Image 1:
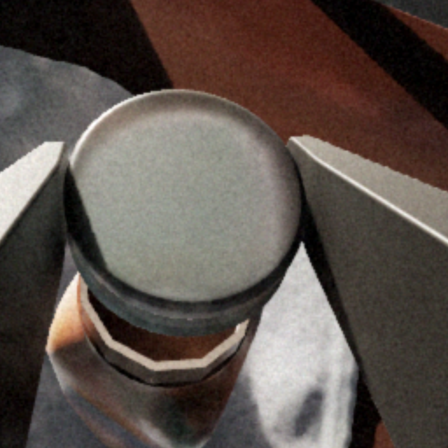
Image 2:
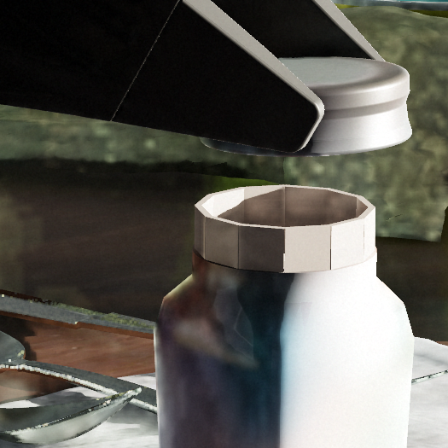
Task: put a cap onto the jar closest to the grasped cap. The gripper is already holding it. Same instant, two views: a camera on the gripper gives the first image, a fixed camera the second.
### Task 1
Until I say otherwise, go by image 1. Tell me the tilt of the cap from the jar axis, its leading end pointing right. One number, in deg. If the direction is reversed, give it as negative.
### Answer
1

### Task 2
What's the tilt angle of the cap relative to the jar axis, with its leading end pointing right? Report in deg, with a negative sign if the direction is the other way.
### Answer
1

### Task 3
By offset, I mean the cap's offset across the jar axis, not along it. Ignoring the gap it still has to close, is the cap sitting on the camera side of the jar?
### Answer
No

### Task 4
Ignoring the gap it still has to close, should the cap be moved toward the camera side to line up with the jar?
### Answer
Yes

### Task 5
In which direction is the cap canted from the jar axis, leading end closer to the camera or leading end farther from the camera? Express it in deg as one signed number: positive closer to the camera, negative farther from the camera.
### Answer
-3
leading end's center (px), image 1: (178, 216)
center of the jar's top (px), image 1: (167, 272)
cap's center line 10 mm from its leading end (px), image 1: (183, 191)
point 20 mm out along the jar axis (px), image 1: (177, 226)
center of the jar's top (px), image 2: (285, 206)
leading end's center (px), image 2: (305, 137)
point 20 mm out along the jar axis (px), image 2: (286, 108)
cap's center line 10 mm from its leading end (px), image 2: (304, 87)
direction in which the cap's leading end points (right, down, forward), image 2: [0.02, 0.98, 0.19]
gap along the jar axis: 14.8 mm
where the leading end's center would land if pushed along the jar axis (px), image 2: (304, 209)
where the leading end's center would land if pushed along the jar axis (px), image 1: (171, 251)
